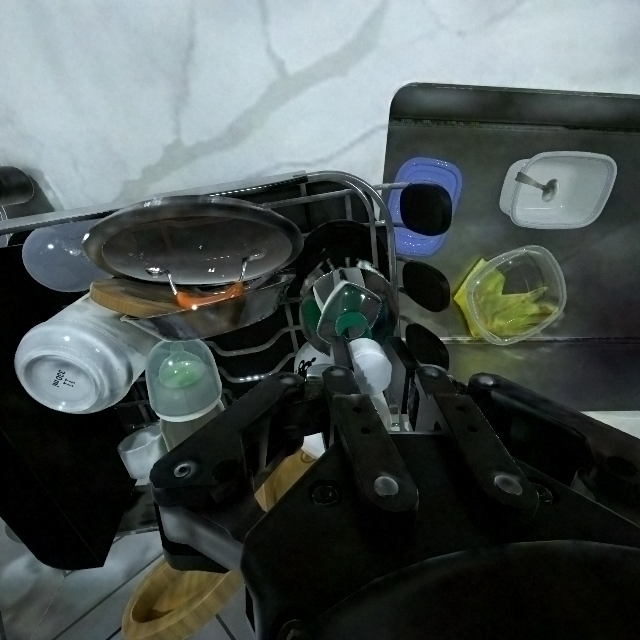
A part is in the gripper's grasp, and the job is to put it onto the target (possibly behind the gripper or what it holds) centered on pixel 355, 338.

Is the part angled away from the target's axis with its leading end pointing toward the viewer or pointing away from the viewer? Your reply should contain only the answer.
Away
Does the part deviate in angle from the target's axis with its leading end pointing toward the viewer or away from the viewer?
Away
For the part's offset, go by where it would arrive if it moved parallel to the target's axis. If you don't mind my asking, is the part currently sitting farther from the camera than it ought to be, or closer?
closer
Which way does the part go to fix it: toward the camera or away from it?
Away from the camera, 3.2 mm.
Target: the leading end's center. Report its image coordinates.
(362, 359)
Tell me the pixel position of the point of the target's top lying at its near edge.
(351, 324)
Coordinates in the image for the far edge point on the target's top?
(360, 352)
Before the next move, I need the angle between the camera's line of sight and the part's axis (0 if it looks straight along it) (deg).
26.3
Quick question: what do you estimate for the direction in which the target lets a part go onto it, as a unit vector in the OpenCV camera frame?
[-0.06, -0.43, 0.90]
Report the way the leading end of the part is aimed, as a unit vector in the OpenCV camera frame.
[-0.06, -0.30, 0.95]
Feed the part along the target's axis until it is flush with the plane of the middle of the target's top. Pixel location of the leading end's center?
(354, 334)
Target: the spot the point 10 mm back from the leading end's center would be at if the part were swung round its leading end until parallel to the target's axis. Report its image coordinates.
(365, 370)
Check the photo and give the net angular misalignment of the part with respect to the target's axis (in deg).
8.0
